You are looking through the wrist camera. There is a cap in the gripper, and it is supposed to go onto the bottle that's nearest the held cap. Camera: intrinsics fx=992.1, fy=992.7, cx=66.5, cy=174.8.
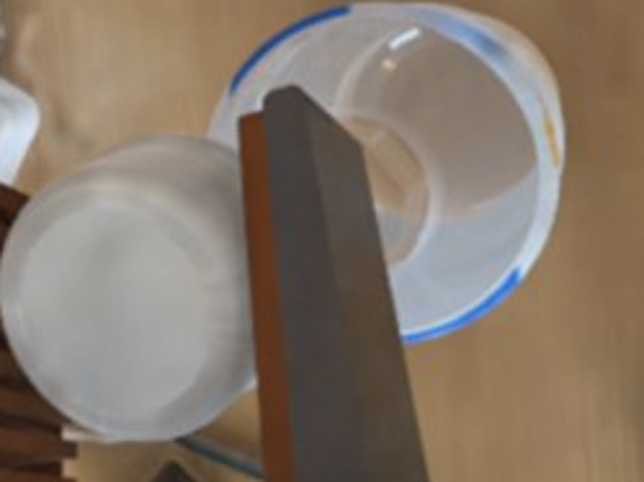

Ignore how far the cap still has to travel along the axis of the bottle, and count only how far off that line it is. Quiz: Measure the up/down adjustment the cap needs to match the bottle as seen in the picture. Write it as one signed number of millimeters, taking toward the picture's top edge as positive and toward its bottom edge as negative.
+0.7 mm
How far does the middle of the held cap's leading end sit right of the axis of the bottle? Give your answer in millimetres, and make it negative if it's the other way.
-8.9
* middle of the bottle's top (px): (326, 212)
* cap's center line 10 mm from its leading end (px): (141, 291)
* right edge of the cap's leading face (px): (315, 283)
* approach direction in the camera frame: [0.43, -0.13, 0.89]
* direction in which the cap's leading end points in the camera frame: [0.49, -0.18, 0.85]
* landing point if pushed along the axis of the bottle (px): (263, 213)
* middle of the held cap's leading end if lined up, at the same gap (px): (259, 267)
